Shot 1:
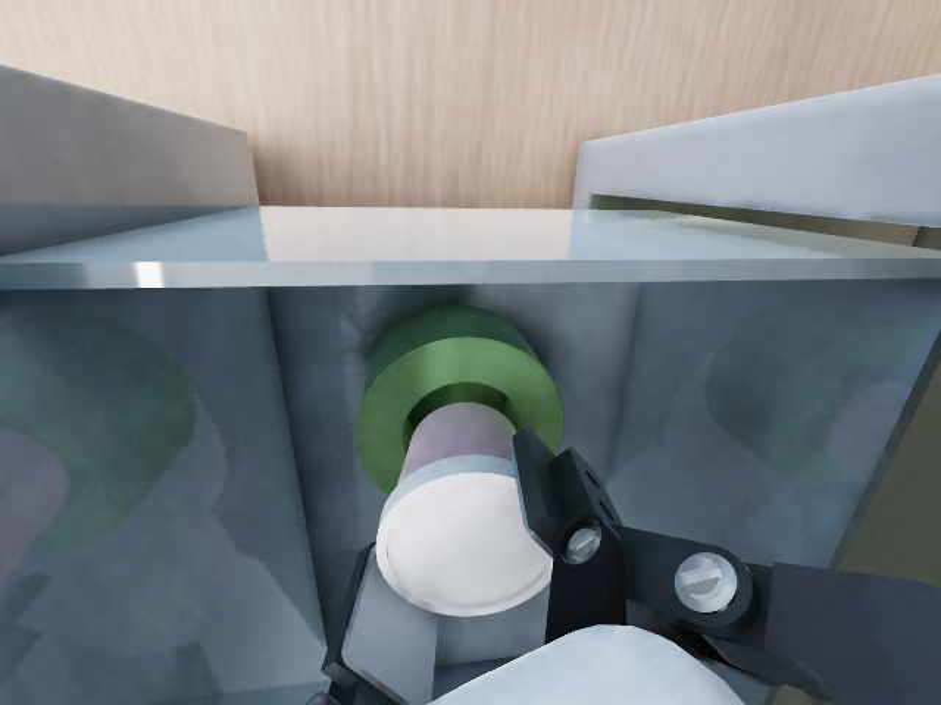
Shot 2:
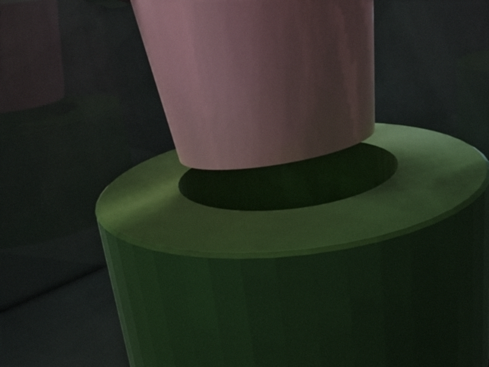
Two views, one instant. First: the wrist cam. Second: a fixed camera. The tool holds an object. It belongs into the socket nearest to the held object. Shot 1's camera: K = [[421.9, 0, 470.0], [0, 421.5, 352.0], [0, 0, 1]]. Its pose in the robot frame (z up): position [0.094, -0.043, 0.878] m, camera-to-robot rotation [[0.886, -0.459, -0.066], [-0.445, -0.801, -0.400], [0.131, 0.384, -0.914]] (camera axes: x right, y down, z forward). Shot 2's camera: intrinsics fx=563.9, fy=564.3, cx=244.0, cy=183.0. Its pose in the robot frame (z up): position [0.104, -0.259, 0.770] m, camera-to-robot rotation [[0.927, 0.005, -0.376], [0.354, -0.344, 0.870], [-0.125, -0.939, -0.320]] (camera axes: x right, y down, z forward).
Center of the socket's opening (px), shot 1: x=463, y=435
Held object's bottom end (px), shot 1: x=465, y=450
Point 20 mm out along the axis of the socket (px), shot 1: x=469, y=466
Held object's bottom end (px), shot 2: x=275, y=141
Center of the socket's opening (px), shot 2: x=285, y=168
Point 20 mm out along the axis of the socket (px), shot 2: x=276, y=83
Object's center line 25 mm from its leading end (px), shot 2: x=257, y=28
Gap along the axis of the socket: 7.1 mm
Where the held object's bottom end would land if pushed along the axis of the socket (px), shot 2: x=279, y=171
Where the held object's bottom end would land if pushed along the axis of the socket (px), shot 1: x=462, y=440
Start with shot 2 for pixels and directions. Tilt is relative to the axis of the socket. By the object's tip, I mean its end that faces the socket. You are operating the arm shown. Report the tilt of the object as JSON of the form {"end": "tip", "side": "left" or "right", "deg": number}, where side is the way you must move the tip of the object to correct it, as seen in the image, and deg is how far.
{"end": "tip", "side": "left", "deg": 2.6}
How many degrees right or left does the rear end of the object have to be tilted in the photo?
2.6° right.
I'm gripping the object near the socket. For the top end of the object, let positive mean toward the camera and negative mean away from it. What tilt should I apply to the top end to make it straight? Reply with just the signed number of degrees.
3.7
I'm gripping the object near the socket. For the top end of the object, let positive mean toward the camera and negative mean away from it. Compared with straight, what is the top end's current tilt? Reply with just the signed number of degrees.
-3.7
